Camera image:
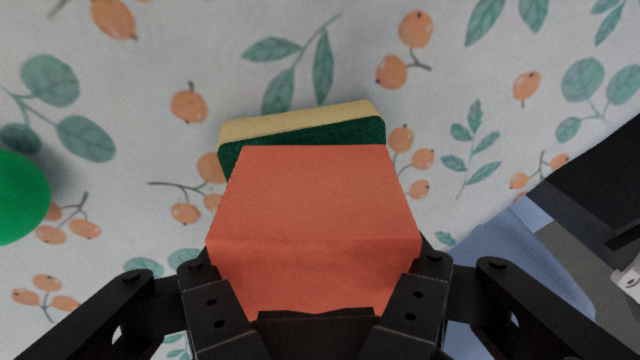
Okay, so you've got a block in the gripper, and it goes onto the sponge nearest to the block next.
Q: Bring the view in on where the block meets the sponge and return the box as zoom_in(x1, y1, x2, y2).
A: zoom_in(130, 10, 480, 360)
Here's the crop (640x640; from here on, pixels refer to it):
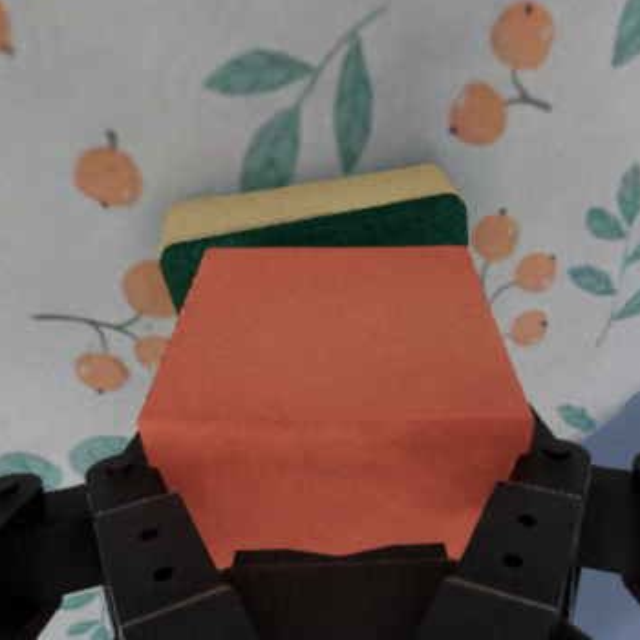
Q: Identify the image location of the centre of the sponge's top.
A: (328, 308)
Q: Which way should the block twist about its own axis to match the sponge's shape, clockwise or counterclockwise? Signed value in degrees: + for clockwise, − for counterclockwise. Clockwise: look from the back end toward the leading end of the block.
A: -7.8
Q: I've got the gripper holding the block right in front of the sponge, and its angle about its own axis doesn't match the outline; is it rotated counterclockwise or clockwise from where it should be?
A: It's rotated 7.8° clockwise from where it should be.
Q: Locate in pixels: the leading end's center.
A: (339, 347)
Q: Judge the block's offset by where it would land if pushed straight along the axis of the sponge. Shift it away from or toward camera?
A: Away
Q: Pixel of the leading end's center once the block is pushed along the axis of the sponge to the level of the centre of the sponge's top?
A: (327, 288)
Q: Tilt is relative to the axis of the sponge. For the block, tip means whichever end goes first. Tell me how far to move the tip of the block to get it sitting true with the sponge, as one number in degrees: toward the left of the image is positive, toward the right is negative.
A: 6.0°
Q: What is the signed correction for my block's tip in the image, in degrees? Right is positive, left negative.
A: -6.0°
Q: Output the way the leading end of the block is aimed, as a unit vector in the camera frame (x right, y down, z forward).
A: [-0.03, -0.54, 0.84]
